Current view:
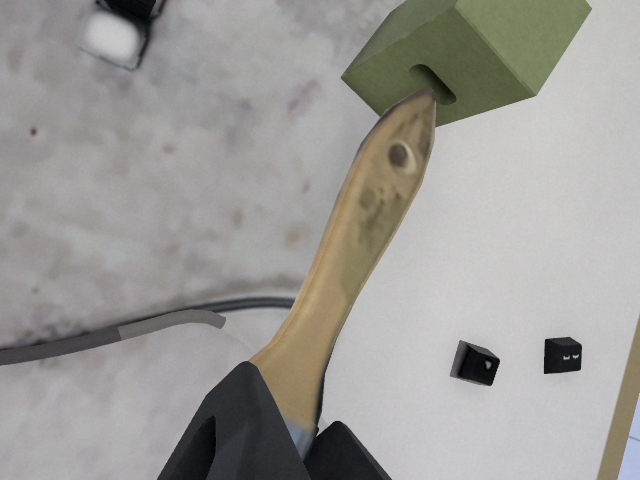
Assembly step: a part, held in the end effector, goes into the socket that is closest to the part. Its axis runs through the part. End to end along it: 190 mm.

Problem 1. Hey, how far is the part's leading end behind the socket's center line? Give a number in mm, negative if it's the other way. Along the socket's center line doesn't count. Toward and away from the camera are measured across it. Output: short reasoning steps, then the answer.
Leading end at (427, 91), socket at (432, 85)
Gap along the axis ≈ 3.1 mm
Pushed straight in, it lands at (432, 84)
Its miss has a component of 0.9 px toward the viewer
Scale that way ≈ 1.72 px/mm
Offset = 0.9 / 1.72 = 0.5 mm
Final answer: -0.5

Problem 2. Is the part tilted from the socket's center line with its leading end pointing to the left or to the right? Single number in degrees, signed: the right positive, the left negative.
-7

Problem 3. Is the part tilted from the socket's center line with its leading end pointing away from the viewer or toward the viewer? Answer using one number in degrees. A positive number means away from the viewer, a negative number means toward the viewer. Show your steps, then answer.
If it were straight, the part would be seen about 58° from end-on
It's seen about 44° from end-on
Its back end leans 58 - 44 = 14° toward the viewer, so its leading end points away from the viewer
Final answer: +14
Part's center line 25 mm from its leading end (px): (402, 143)
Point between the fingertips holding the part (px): (278, 409)
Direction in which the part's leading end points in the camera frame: [0.40, -0.78, 0.47]
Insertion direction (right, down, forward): [0.56, -0.79, 0.23]
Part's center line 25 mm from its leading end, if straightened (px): (387, 147)
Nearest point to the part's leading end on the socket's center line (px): (427, 92)
